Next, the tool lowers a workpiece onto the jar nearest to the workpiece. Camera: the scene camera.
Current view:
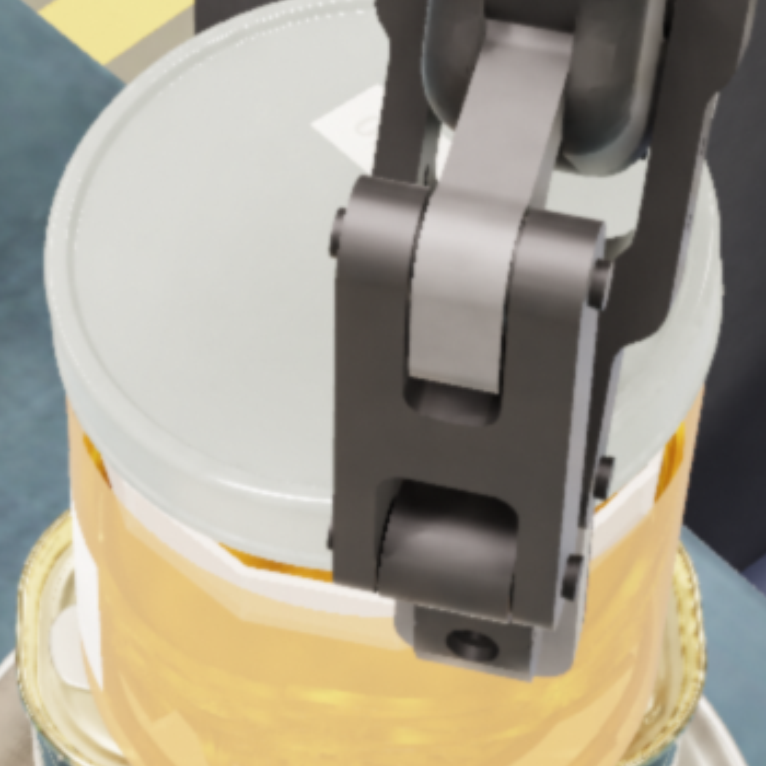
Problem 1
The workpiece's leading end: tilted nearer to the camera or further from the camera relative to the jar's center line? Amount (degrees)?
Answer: Nearer, 0.2°
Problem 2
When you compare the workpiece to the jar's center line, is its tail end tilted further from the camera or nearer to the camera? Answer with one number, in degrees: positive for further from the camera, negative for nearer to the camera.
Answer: 0.2
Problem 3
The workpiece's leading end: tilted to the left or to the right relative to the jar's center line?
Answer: Right
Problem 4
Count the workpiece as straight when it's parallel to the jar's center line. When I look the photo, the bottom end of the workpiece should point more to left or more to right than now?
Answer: left
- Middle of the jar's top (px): (383, 352)
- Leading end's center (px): (385, 295)
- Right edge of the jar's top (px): (680, 369)
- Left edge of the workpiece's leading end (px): (54, 296)
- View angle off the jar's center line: 36.7°
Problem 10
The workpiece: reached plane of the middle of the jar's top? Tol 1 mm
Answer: No
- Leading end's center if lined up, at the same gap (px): (387, 297)
